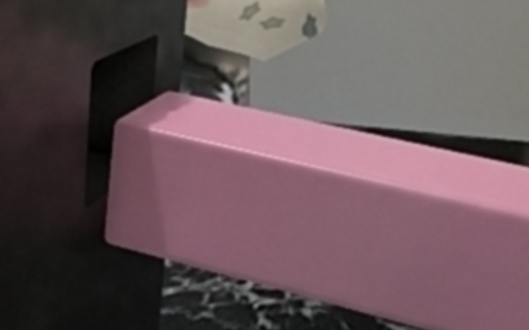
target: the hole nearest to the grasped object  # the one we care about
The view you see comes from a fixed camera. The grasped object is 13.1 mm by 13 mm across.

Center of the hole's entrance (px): [123, 117]
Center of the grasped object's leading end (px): [135, 162]
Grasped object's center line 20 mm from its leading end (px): [323, 207]
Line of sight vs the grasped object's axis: 69 degrees
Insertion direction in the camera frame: [-0.95, -0.19, 0.27]
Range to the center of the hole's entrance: 8.2 cm
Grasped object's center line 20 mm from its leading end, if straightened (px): [323, 205]
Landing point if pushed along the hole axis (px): [121, 159]
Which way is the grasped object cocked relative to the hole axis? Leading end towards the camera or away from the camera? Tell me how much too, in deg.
1 degree towards
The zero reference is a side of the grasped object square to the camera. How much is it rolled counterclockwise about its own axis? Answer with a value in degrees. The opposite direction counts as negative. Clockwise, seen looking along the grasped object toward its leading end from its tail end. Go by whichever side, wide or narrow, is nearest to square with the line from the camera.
23
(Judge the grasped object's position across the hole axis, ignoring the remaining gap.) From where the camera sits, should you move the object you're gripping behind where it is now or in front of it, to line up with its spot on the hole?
In front
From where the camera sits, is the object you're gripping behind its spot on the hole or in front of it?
Behind
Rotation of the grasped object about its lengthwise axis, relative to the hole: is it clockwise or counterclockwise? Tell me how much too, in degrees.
1 degree clockwise
